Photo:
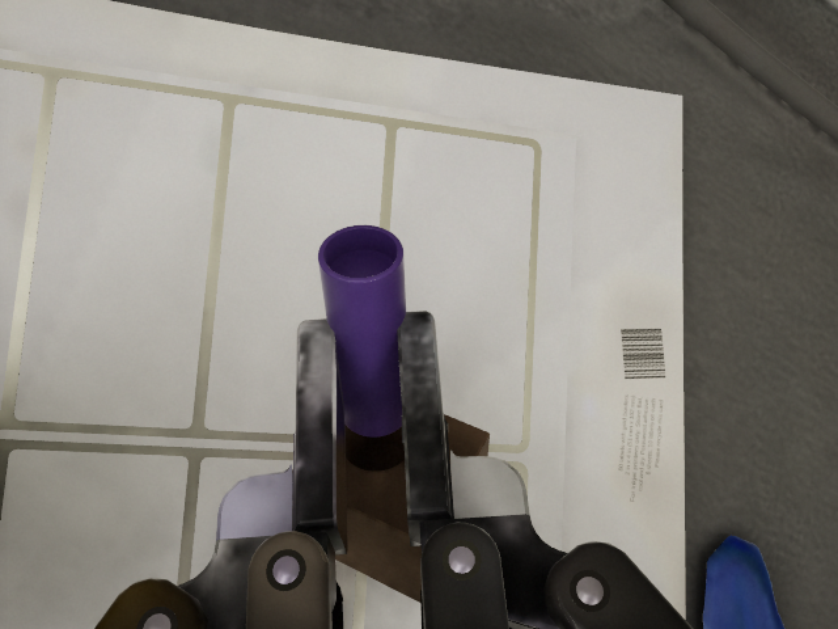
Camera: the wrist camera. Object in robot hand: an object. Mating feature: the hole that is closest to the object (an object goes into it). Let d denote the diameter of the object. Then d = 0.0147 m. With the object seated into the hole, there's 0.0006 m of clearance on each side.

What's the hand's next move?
Shift the object 0.0006 m toward the viewer. Then slide it straight in.
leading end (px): (375, 408)
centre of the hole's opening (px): (377, 439)
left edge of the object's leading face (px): (340, 411)
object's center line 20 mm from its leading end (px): (369, 345)
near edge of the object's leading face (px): (378, 437)
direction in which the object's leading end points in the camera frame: [0.01, 0.68, 0.73]
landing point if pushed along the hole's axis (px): (378, 437)
